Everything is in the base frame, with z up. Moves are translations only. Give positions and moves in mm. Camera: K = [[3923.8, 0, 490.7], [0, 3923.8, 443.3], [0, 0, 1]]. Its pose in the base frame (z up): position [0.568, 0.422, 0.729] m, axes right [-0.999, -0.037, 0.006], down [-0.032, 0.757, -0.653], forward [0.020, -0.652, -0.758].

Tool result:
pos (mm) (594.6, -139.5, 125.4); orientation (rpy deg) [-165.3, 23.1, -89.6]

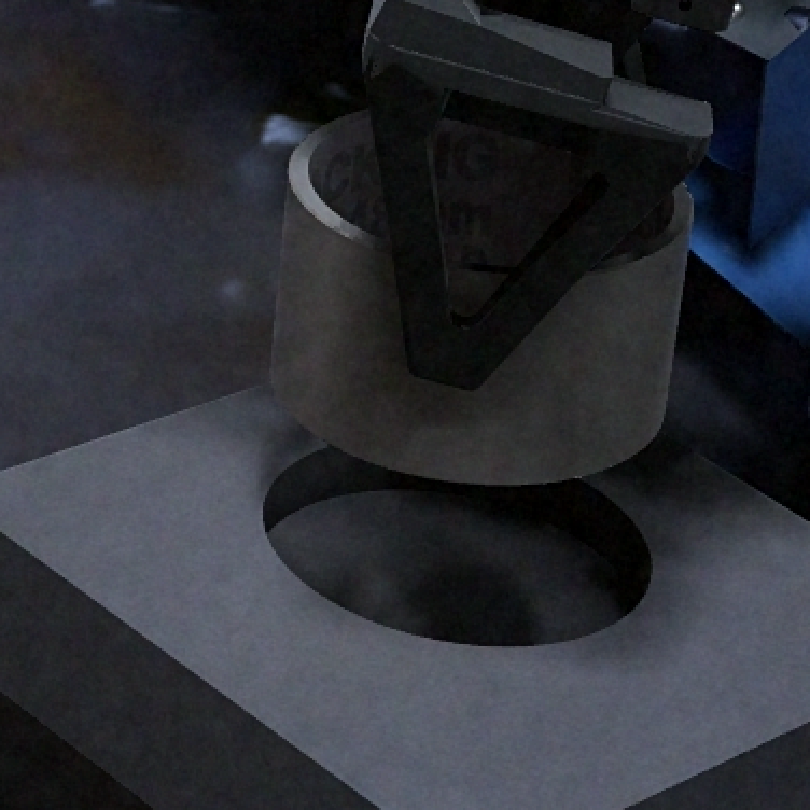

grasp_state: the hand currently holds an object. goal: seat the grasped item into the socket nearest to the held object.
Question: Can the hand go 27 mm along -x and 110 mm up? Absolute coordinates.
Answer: (567.6, -139.5, 235.4)
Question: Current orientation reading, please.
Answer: [-165.3, 23.1, -89.6]
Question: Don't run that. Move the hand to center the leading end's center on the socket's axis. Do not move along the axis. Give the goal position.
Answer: (591.0, -134.9, 126.5)
